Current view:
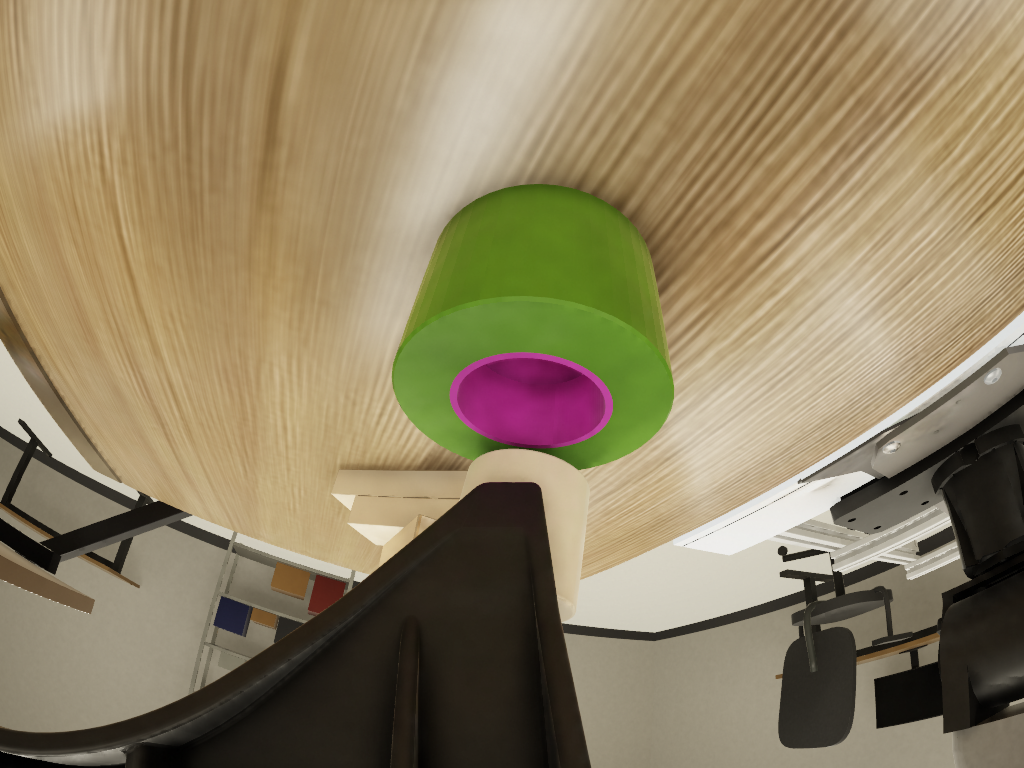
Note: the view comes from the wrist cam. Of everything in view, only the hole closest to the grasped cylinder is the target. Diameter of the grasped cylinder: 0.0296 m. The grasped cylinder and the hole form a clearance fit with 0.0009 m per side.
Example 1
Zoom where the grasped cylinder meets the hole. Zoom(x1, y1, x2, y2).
zoom(400, 320, 660, 580)
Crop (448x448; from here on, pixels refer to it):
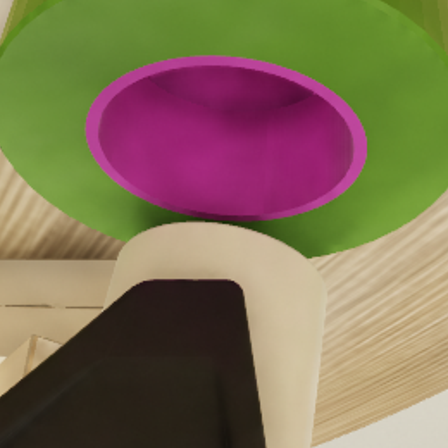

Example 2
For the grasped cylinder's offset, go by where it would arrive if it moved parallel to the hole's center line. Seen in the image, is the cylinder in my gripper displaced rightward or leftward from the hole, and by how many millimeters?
Rightward, 1 mm

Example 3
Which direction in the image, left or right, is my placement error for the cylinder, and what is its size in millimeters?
Right, 1 mm

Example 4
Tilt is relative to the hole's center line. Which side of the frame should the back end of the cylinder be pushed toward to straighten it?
Right

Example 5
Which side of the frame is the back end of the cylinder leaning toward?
Left

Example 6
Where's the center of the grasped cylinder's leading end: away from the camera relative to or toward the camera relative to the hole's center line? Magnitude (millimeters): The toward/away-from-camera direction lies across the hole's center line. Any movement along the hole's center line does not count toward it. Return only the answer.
21 mm away

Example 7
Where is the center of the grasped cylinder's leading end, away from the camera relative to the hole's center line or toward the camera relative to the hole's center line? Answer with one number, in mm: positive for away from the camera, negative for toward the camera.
+21

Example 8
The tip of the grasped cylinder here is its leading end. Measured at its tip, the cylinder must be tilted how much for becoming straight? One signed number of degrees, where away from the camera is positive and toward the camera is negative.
-6.0°

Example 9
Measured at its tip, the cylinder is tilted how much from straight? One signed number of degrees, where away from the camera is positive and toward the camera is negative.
+6.0°
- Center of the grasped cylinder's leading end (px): (221, 283)
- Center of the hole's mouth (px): (225, 149)
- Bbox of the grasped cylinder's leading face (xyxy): [117, 219, 326, 335]
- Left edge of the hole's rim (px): (98, 138)
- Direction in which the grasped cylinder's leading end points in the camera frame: [0.18, -0.70, 0.69]
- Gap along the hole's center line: 8 mm
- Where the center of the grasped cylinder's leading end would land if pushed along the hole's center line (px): (225, 236)
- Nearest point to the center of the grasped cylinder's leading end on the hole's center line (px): (220, 202)
